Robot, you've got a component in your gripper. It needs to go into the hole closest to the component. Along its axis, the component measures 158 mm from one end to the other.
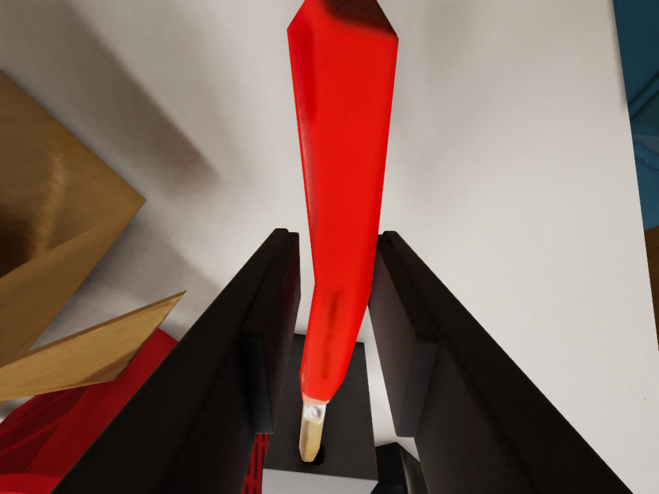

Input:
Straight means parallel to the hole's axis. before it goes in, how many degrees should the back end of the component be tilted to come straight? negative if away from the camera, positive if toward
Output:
+6°
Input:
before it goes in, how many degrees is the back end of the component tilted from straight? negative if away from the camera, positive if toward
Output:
-6°
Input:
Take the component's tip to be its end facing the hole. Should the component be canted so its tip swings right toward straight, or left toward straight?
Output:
Left
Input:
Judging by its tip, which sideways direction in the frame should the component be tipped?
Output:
Left
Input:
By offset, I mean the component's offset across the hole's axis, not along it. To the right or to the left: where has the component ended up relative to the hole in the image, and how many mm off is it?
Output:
To the left, 2 mm
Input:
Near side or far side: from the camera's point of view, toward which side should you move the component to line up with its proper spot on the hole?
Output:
Far side
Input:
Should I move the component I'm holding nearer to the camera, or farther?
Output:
I should move it farther.
